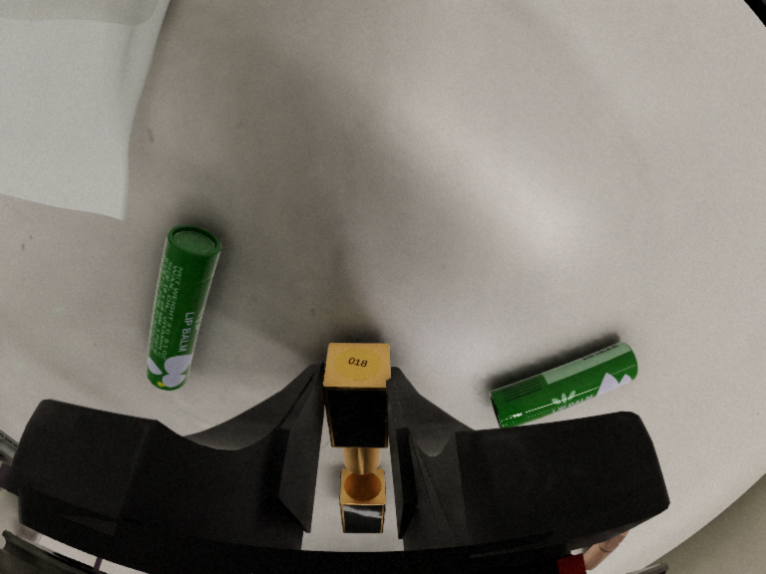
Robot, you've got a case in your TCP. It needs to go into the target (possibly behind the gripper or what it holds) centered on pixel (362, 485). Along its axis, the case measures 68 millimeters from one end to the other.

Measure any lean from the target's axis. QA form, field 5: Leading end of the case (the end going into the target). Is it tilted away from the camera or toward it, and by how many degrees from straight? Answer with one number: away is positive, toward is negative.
4°
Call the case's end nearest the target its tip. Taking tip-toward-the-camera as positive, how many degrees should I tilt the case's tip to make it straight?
4 degrees
